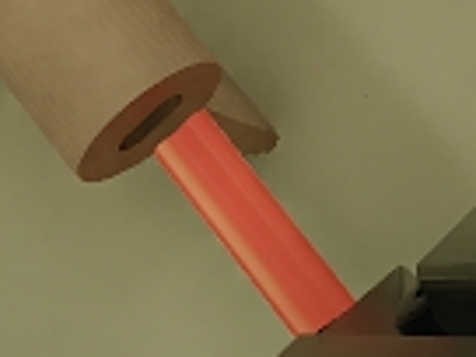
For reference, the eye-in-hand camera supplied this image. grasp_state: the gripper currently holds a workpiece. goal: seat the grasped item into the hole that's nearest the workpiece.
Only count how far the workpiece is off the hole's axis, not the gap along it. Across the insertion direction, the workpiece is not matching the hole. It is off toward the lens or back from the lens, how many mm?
Toward the lens, 2 mm.
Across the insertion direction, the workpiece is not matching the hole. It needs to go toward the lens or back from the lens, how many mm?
Back from the lens, 2 mm.
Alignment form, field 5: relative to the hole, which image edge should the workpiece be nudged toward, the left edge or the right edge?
Left edge
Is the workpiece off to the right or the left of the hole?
It's off to the right.
